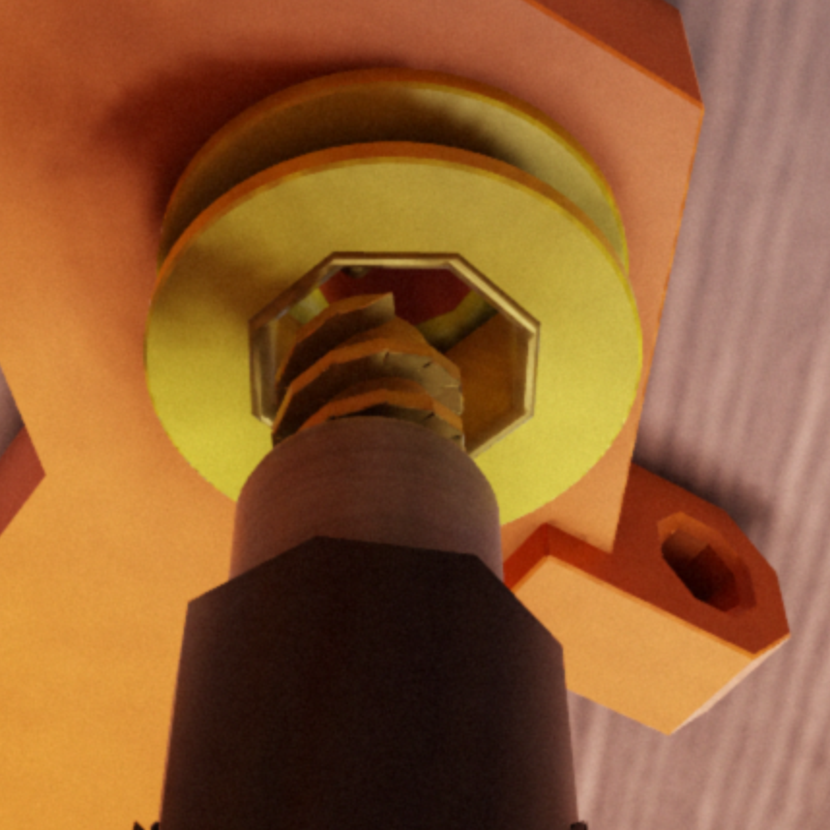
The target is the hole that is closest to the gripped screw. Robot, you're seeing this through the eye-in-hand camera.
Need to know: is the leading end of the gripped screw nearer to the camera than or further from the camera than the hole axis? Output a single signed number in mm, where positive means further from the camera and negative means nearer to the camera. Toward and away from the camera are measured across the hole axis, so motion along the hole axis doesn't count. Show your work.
Leading end at (370, 356), hole at (392, 372)
Gap along the axis ≈ 0.7 mm
Pushed straight in, it lands at (370, 349)
Its miss has a component of 22.7 px nearer to the camera
Scale that way ≈ 11.49 px/mm
Offset = 22.7 / 11.49 = 2.0 mm
=> -2.0
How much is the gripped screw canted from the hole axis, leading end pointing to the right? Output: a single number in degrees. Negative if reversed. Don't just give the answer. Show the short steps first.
Leading end at (370, 356)
30 mm back along its center line: (364, 704)
If it were straight, that would be at (368, 702)
The difference has a component of 3.8 px to the left
At about 18.37 px/mm, that's 3.8 / 18.37 = 0.2 mm
Its rear end leans asin(0.2 / 30) = 0° that way
=> 0
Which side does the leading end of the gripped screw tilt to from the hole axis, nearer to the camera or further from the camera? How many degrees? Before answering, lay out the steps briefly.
Leading end at (370, 356)
30 mm back along its center line: (364, 704)
If it were straight, that would be at (368, 702)
The difference has a component of 1.6 px further from the camera
At about 12.31 px/mm, that's 1.6 / 12.31 = 0.1 mm
Its rear end leans asin(0.1 / 30) = 0° that way
=> 0 degrees
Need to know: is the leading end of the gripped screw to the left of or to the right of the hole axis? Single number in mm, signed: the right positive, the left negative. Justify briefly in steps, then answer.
Leading end at (370, 356), hole at (392, 372)
Gap along the axis ≈ 0.7 mm
Pushed straight in, it lands at (370, 349)
Its miss has a component of 22.2 px to the left
Scale that way ≈ 14.79 px/mm
Offset = 22.2 / 14.79 = 1.5 mm
=> -1.5
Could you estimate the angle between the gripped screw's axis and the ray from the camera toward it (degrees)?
39
